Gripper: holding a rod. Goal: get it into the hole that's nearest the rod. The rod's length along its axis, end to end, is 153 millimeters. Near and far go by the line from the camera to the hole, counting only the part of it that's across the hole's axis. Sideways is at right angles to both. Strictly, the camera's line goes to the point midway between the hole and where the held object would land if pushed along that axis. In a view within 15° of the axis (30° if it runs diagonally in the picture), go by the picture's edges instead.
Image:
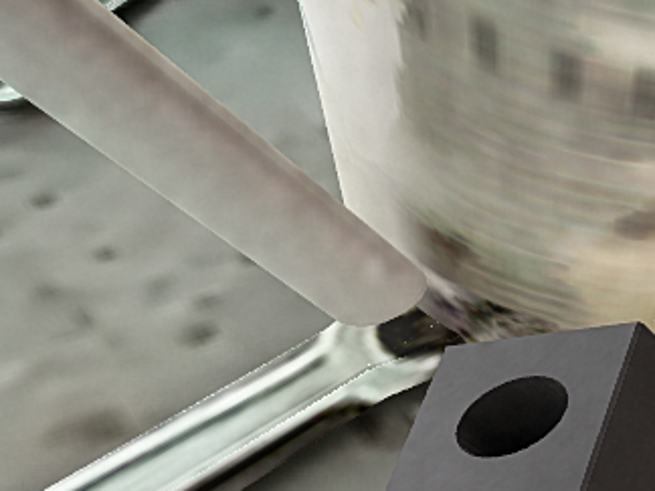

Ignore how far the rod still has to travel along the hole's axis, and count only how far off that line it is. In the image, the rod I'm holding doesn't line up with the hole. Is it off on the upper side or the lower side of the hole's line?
upper
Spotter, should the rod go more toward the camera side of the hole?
No
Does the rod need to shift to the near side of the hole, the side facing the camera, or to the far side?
far
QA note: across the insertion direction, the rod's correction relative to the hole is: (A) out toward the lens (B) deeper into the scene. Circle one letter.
B
